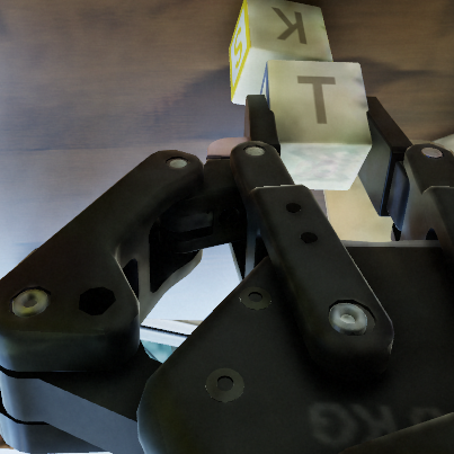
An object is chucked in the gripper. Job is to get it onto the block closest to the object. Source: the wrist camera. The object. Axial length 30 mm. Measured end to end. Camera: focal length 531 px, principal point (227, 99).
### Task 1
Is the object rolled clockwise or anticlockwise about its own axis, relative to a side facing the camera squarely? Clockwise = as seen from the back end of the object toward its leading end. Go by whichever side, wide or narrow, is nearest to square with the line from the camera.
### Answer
clockwise

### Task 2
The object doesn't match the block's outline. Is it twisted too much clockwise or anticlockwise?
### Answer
anticlockwise

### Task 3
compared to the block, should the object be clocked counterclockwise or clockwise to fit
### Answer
clockwise

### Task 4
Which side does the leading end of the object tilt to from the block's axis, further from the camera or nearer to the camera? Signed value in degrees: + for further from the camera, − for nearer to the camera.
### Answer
-6

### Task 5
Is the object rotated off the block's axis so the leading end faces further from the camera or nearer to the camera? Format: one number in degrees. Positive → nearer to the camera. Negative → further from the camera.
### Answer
6

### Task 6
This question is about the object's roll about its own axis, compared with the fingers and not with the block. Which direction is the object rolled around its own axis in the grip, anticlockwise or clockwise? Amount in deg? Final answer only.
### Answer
1° clockwise

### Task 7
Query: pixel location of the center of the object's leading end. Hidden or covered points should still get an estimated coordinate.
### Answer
(304, 88)

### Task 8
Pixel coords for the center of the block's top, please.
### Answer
(280, 83)

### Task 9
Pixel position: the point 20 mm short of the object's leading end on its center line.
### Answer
(310, 139)

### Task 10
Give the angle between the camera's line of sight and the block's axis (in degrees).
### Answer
47

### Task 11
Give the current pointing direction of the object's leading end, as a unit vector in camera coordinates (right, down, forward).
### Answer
[-0.01, -0.81, 0.58]

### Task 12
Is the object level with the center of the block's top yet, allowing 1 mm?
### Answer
no

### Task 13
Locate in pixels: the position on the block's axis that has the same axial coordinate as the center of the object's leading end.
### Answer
(281, 95)

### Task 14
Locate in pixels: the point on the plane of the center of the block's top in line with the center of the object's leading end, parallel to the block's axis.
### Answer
(303, 77)

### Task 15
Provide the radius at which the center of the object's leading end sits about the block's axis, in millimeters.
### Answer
8.3
